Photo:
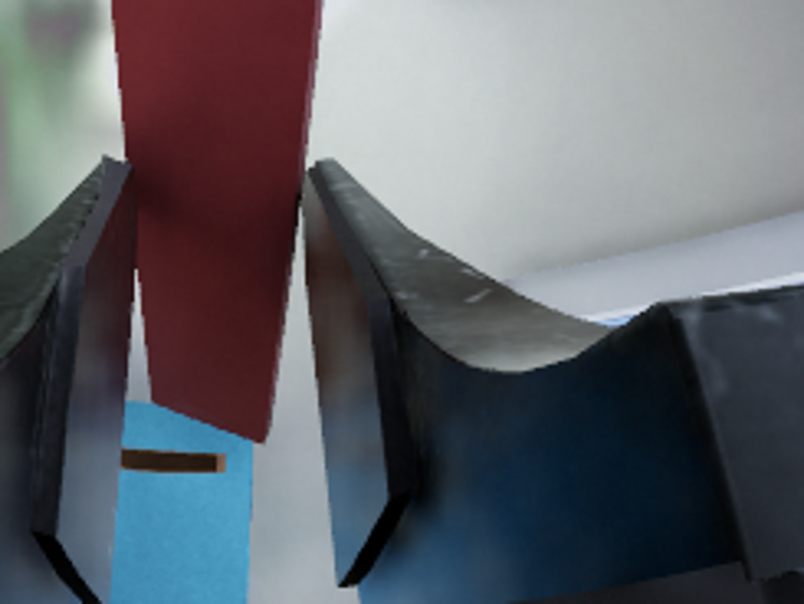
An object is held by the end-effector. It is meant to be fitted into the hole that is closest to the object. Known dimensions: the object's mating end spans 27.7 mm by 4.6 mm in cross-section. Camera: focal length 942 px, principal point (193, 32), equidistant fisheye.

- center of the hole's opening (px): (158, 461)
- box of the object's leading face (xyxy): [151, 389, 270, 446]
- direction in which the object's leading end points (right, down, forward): [0.02, 0.76, 0.65]
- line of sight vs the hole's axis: 30.2°
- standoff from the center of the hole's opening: 28 mm
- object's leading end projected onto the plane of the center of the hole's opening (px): (209, 476)
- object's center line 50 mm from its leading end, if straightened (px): (211, 272)
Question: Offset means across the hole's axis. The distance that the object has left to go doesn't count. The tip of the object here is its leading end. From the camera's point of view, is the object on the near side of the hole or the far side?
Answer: The near side.
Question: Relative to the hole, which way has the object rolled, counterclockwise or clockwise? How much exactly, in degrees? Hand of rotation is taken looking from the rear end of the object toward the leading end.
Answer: clockwise, 20.1°
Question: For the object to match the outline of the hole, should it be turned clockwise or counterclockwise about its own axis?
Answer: counterclockwise
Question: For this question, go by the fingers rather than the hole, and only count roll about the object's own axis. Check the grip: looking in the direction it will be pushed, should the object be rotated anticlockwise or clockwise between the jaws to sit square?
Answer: It should be rotated anticlockwise between the jaws.
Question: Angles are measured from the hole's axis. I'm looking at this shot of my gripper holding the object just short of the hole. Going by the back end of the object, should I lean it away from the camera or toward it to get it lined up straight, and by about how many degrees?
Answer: Away from the camera, 7.1°
